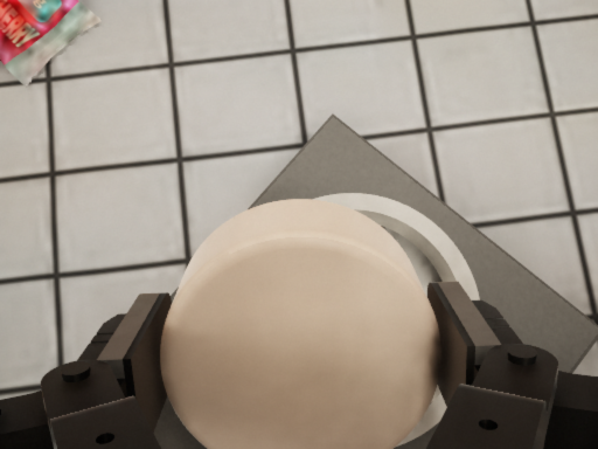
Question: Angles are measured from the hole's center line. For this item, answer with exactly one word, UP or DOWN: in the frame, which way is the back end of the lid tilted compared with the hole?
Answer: DOWN

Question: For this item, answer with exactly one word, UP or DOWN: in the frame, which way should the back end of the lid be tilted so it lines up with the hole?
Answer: UP

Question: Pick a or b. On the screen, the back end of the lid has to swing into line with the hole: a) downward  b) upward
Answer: b

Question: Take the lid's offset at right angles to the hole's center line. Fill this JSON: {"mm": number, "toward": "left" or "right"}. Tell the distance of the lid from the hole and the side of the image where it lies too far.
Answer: {"mm": 16.2, "toward": "left"}

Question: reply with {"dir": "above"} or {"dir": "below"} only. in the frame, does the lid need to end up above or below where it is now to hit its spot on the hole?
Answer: {"dir": "above"}

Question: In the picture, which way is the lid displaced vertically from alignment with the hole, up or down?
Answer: Down

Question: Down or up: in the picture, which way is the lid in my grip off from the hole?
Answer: down
